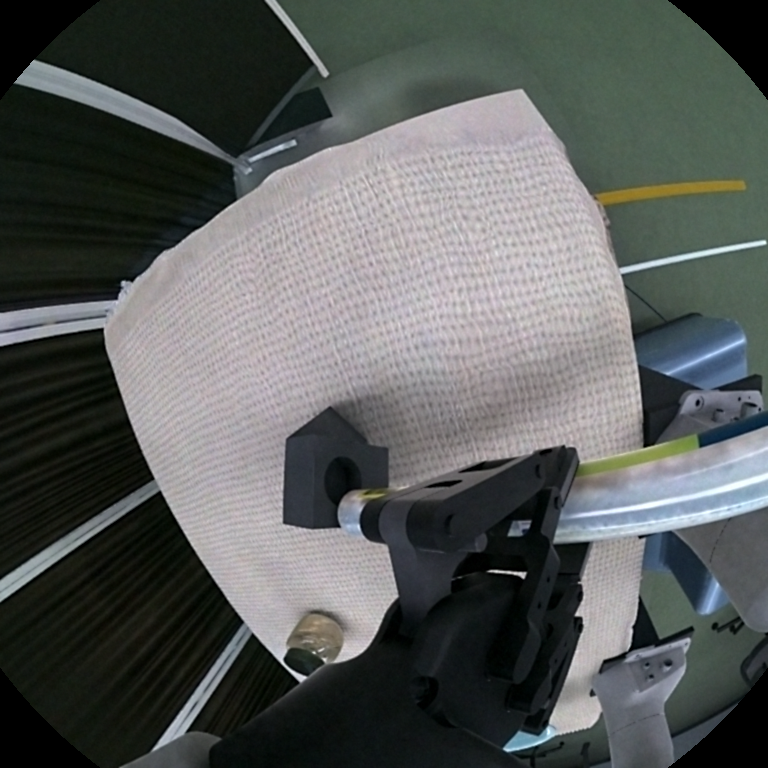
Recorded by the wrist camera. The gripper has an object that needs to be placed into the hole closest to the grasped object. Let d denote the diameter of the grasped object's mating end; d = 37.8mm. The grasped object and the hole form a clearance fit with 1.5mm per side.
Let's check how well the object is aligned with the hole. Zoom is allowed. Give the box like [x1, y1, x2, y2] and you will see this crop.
[250, 420, 460, 630]
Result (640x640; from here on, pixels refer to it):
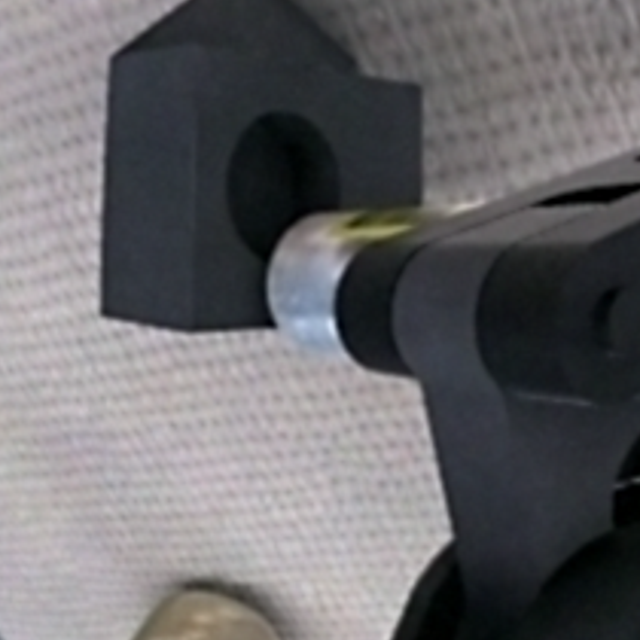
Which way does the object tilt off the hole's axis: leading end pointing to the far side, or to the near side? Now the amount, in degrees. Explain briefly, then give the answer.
If it were straight, the object would be seen about 46° from end-on
It's seen about 38° from end-on
Its tail end leans 46 - 38 = 8° to the near side, so its leading end points to the far side
So: far side, 8 degrees
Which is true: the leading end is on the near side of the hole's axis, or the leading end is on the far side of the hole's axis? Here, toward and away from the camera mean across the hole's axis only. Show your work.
Leading end at (325, 284), hole at (286, 188)
Gap along the axis ≈ 4.7 mm
Pushed straight in, it lands at (311, 283)
Its miss has a component of 27.8 px to the far side
Scale that way ≈ 2.75 px/mm
Offset = 27.8 / 2.75 = 10.1 mm
So: far side
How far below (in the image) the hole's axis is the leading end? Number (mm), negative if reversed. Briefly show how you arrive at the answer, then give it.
Leading end at (325, 284), hole at (286, 188)
Gap along the axis ≈ 4.7 mm
Pushed straight in, it lands at (311, 283)
Its miss has a component of 94.8 px toward the bottom of the picture
Scale that way ≈ 3.79 px/mm
Offset = 94.8 / 3.79 = 25.0 mm
So: 25.0
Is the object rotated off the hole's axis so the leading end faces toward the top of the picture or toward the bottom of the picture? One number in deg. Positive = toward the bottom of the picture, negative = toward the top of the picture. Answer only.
2
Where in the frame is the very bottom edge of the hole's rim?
(284, 266)
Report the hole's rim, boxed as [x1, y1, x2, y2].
[226, 110, 340, 266]
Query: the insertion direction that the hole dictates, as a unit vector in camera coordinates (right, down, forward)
[-0.77, 0.21, 0.60]
